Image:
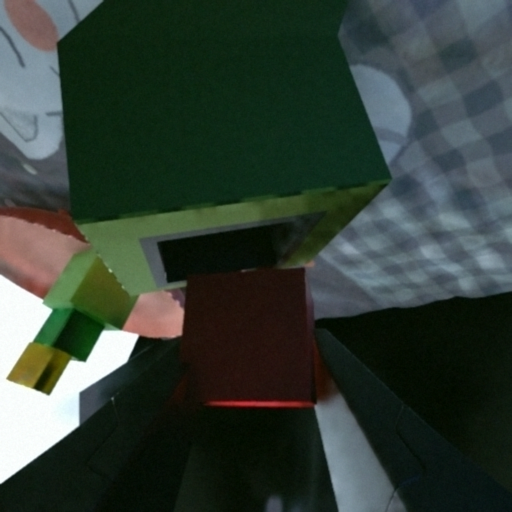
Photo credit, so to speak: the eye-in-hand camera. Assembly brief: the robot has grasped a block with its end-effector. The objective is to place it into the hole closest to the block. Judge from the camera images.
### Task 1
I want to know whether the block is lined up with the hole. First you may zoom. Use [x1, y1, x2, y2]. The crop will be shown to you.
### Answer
[50, 110, 360, 420]
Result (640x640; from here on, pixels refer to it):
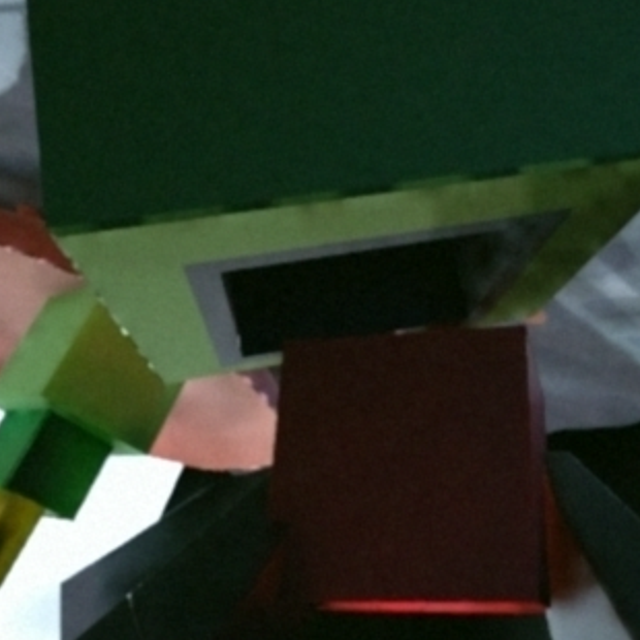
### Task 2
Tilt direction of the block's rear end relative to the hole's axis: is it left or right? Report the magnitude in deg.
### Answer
14° left
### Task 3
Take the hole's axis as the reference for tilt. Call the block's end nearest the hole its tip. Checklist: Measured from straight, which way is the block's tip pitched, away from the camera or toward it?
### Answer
The tip is pitched 8° away from the camera.
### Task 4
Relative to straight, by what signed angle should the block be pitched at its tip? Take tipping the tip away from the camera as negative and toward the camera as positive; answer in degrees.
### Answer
+8°
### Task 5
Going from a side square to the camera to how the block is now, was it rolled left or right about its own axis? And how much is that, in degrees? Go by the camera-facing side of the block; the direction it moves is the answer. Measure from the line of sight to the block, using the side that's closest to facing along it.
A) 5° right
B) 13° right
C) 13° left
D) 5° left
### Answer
C
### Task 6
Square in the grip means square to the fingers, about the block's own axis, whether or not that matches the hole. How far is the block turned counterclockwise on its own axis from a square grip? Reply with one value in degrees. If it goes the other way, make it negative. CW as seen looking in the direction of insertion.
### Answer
11
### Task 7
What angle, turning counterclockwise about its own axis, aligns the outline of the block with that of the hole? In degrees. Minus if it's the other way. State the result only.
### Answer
-22
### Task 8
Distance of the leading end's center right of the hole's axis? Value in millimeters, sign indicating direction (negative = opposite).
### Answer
4.9
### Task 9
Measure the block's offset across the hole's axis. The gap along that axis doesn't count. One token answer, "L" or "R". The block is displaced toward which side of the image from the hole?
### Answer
R
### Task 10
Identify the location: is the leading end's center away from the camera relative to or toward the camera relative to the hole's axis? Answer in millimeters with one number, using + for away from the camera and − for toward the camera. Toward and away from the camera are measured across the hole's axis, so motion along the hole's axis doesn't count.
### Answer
14.9
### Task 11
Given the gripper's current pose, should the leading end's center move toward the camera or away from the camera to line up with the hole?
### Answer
toward
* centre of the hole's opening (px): (371, 299)
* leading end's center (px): (426, 372)
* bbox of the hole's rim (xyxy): [219, 223, 538, 358]
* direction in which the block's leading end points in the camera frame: [0.01, -0.91, 0.41]
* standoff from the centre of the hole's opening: 7.3 mm
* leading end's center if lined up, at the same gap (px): (383, 357)
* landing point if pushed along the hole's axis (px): (415, 322)
